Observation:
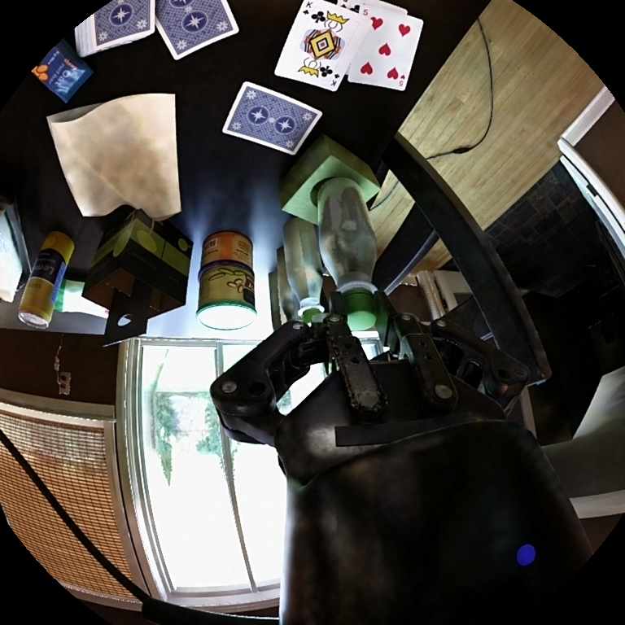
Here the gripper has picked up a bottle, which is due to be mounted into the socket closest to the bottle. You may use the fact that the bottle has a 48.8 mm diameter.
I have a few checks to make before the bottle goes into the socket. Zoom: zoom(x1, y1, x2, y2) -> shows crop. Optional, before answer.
zoom(240, 130, 460, 350)
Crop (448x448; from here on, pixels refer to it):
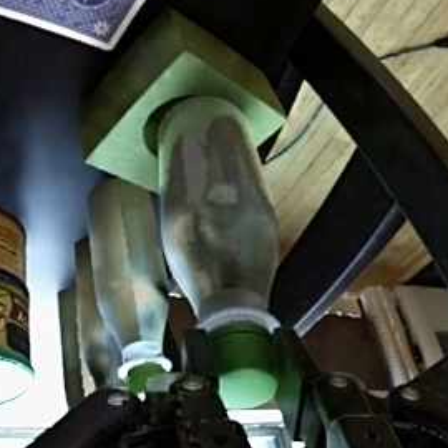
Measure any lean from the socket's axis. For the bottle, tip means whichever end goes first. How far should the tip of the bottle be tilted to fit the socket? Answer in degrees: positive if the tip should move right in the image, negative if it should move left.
-4°
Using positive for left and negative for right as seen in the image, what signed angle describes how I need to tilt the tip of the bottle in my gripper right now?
4°
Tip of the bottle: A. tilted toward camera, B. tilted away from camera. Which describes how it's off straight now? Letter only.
B
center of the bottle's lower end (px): (204, 136)
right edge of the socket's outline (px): (231, 118)
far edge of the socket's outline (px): (198, 161)
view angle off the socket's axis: 41 deg
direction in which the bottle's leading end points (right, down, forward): [0.00, -0.81, 0.59]
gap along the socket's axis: 7.4 mm
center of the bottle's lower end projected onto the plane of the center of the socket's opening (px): (201, 128)
